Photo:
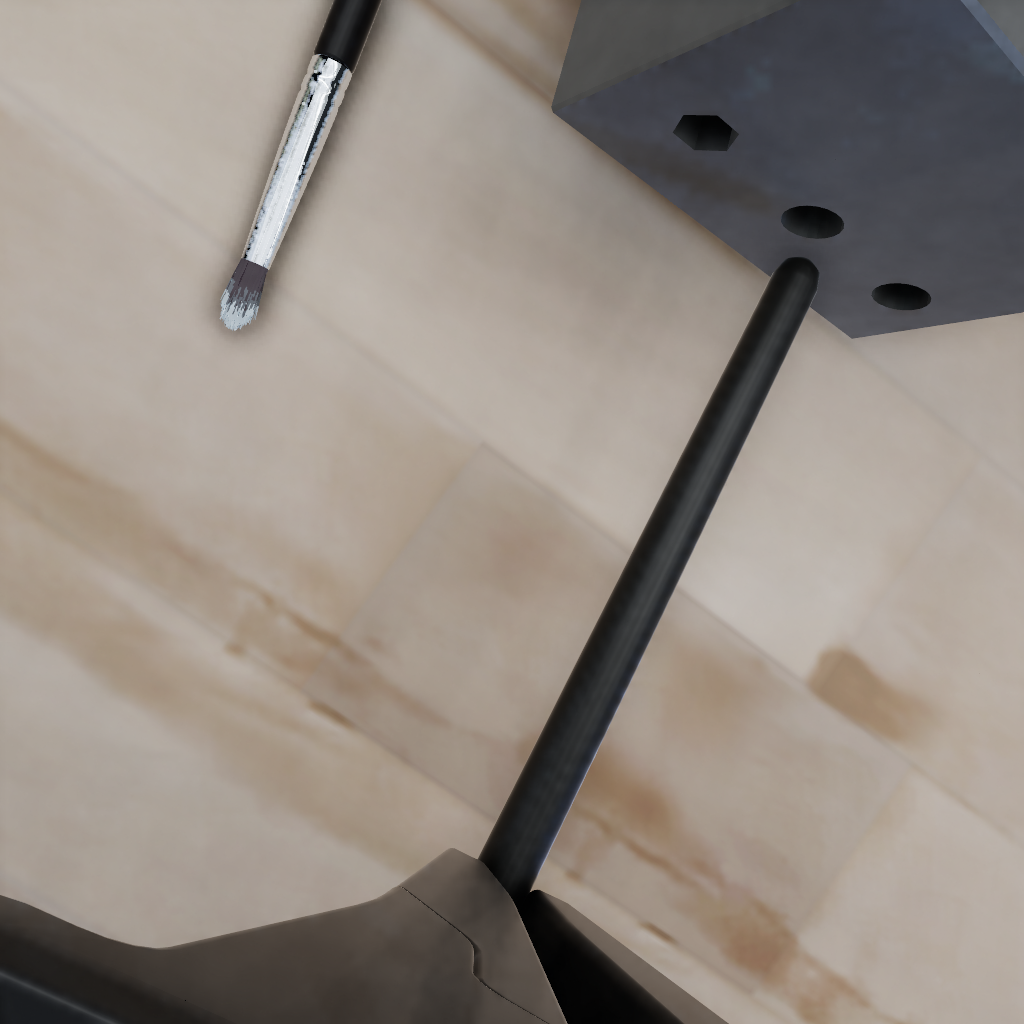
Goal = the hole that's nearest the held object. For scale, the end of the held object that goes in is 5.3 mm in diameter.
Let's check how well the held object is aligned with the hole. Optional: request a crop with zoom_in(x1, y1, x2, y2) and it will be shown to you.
zoom_in(540, 70, 960, 490)
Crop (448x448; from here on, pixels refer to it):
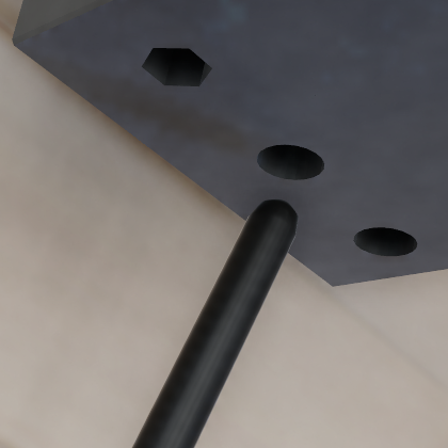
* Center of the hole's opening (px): [290, 162]
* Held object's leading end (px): [282, 204]
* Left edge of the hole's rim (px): [256, 157]
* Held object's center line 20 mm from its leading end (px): [195, 383]
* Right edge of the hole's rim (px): [324, 167]
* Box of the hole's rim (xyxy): [256, 144, 324, 179]
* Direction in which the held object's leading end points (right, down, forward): [0.45, -0.89, 0.10]
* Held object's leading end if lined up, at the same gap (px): [281, 204]
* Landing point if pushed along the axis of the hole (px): [291, 162]
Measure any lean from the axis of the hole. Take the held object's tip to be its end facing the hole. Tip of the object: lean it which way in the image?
Left
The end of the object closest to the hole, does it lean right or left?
It leans right.
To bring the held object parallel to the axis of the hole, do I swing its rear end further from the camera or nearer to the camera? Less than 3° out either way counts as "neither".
Nearer
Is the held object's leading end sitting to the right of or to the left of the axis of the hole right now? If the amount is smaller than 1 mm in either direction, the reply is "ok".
ok
